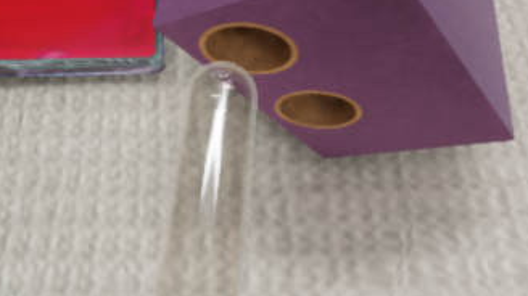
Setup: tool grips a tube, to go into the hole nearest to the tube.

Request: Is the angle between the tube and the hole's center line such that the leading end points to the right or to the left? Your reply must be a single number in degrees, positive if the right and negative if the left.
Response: -1
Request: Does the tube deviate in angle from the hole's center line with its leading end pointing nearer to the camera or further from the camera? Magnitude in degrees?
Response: 0 degrees
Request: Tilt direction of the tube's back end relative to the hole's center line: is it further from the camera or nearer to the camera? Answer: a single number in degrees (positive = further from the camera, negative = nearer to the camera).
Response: 0
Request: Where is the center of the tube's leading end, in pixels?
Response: (225, 66)
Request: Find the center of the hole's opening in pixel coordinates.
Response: (247, 50)
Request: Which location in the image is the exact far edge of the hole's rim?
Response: (244, 70)
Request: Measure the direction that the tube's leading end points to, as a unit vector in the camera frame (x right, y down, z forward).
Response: [0.14, -0.83, 0.54]
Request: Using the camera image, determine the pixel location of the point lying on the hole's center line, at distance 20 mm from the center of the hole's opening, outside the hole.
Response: (240, 113)
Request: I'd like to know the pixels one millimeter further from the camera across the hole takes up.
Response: 1.8
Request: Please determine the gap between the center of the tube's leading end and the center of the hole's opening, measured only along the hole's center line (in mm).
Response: 5.4 mm
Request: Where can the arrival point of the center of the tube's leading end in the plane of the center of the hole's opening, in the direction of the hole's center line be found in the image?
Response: (227, 50)
